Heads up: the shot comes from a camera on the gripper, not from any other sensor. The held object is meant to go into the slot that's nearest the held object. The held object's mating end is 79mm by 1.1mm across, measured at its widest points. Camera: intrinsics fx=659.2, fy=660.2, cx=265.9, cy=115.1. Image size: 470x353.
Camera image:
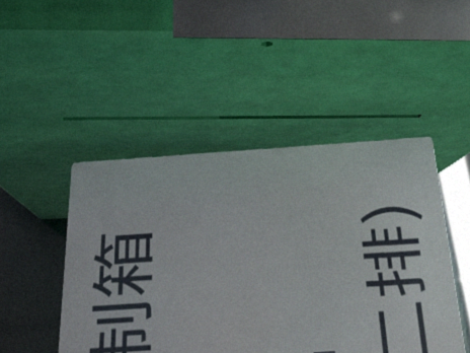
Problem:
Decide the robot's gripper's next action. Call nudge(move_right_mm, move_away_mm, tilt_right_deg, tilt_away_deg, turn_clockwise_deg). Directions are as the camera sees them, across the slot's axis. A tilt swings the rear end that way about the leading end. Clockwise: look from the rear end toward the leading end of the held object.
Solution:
nudge(-0.3, -0.1, 0, 5, 11)
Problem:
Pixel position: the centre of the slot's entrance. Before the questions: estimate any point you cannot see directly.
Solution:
(247, 117)
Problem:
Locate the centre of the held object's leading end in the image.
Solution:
(249, 149)
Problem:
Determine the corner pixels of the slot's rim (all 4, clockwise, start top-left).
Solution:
(60, 117), (422, 114), (419, 117), (62, 120)
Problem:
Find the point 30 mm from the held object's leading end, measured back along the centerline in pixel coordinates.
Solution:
(255, 289)
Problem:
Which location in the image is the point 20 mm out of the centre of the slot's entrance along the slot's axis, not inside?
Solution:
(250, 206)
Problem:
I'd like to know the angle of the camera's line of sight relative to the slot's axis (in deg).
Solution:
72 degrees
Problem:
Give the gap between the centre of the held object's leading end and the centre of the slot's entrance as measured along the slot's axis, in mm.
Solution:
7 mm
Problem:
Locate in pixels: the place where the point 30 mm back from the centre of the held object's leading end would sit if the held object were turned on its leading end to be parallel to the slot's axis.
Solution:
(255, 291)
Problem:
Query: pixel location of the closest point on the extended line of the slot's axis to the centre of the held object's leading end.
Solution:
(248, 149)
